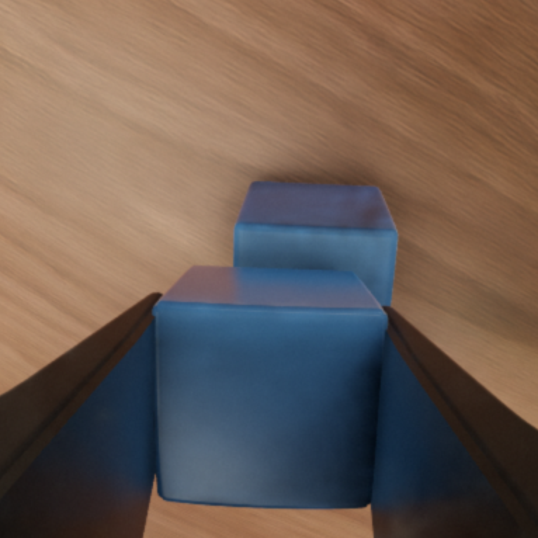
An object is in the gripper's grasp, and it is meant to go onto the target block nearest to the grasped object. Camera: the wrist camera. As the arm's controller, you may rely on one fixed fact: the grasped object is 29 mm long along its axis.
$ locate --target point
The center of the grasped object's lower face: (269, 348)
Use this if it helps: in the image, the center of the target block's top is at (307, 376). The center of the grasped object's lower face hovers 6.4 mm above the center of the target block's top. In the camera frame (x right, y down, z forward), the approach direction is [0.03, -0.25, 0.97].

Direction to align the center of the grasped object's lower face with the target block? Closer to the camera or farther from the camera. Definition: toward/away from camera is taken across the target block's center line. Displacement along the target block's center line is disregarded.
farther
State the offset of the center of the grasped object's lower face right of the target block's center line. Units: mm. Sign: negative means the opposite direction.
-7
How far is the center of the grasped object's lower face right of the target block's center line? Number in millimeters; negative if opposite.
-7
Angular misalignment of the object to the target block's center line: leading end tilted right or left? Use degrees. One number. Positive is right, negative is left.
-2.2
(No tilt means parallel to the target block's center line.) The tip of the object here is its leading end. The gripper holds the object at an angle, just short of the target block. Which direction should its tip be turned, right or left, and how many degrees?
Right, 2.2 degrees
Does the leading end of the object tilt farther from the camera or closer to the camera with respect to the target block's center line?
farther
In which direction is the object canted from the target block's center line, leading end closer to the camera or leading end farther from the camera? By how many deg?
farther, 14.5°
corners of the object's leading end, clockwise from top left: (187, 263), (357, 269), (348, 423), (187, 418)
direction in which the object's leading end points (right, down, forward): [-0.02, 0.00, 1.00]
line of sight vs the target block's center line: 34.4°
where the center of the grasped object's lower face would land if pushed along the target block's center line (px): (272, 329)
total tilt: 14.6°
